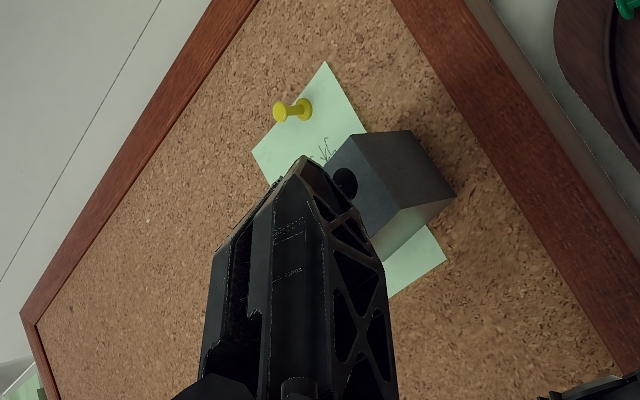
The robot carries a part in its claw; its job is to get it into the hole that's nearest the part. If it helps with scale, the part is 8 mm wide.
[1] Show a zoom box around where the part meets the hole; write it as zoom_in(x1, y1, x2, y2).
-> zoom_in(320, 140, 420, 240)
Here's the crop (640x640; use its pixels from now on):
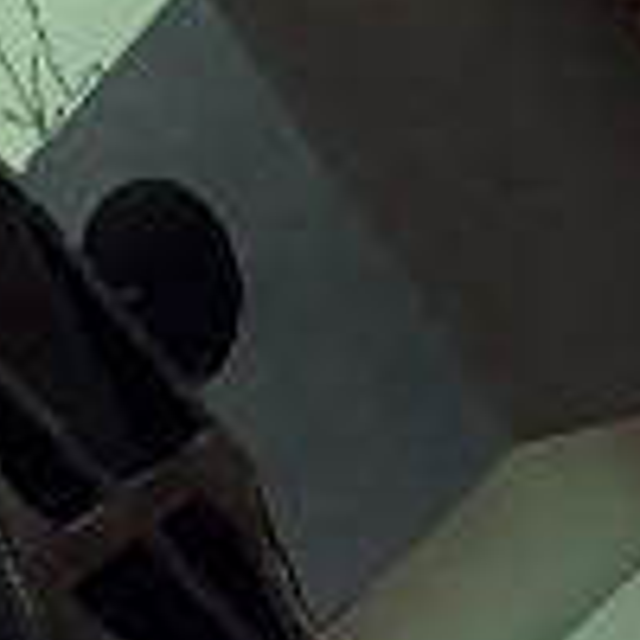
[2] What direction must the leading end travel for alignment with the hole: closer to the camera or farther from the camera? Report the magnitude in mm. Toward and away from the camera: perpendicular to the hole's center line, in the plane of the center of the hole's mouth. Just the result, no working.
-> 0.2 mm closer
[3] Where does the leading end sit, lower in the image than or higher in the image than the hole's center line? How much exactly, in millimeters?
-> 0.0 mm
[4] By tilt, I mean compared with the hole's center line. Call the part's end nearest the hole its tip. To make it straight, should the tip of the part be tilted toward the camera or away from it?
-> The tip should be tilted 9.3° toward the camera.
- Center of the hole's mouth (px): (157, 287)
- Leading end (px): (139, 291)
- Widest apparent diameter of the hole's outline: 222 px
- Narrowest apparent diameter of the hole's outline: 163 px
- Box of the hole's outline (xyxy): [76, 177, 241, 397]
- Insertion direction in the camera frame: [0.70, -0.13, 0.70]
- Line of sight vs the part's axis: 33.8°
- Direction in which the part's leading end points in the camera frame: [0.57, -0.15, 0.81]
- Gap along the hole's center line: 1.0 mm
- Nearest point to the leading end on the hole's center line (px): (142, 290)
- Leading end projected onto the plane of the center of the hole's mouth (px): (154, 289)
